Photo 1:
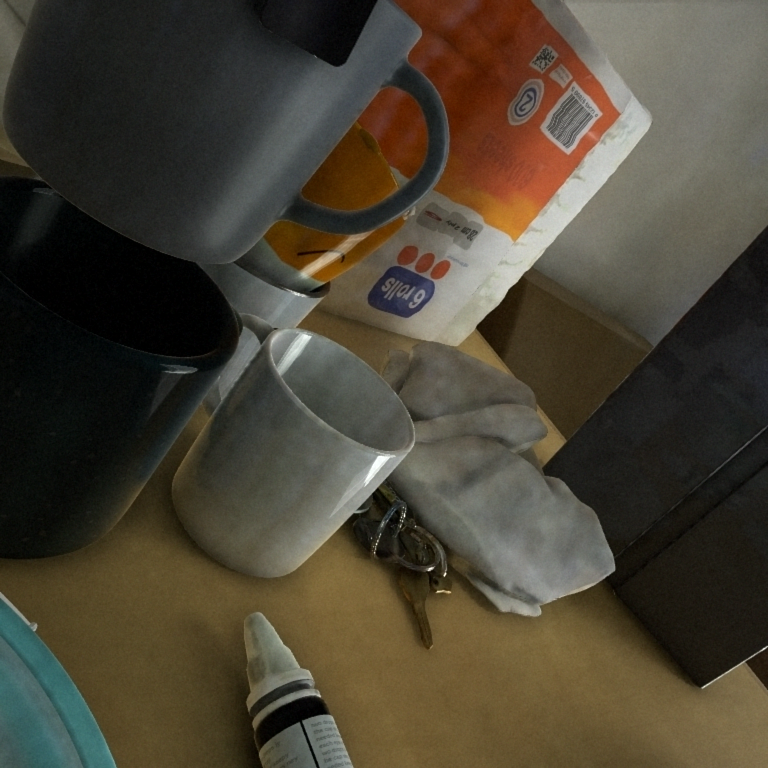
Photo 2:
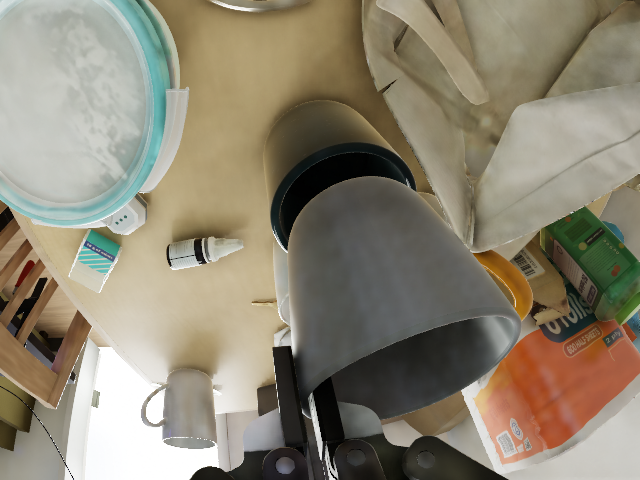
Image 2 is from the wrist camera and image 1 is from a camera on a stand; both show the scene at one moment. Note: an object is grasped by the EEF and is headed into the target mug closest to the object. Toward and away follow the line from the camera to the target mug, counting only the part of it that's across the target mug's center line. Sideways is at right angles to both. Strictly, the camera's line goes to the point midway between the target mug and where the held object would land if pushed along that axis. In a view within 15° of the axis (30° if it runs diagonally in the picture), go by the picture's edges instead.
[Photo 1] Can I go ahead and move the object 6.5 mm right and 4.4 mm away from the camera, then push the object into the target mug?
Yes. It's already straight, so go ahead.
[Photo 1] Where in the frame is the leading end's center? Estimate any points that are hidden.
(134, 184)
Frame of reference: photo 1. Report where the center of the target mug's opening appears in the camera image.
(114, 266)
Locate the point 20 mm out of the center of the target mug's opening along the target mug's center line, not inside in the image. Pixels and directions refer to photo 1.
(142, 216)
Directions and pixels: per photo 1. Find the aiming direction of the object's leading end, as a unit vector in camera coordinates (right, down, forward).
[-0.60, 0.71, 0.38]
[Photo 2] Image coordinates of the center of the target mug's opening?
(347, 215)
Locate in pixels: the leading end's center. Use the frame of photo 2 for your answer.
(359, 237)
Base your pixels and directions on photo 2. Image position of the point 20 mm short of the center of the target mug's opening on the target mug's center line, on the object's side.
(357, 236)
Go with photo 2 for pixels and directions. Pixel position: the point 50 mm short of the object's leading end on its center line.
(390, 312)
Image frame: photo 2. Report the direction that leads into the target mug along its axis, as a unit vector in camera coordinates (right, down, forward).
[-0.19, -0.65, 0.74]
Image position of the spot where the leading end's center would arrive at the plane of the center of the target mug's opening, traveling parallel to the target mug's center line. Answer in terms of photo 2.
(345, 205)
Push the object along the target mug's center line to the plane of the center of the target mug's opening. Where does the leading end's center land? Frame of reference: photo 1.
(91, 260)
